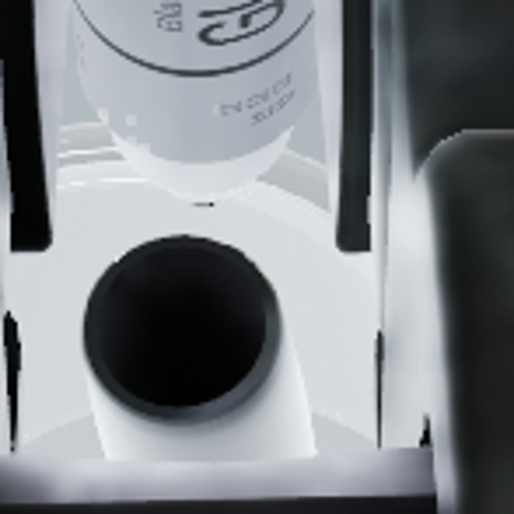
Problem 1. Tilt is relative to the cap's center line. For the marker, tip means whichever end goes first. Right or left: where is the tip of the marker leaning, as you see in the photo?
left
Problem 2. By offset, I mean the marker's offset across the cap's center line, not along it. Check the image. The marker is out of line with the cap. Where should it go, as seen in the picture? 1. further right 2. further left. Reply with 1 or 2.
2
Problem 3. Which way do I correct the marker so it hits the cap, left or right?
left
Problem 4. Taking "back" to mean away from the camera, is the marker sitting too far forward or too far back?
too far forward
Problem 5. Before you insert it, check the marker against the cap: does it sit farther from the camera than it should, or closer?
Closer
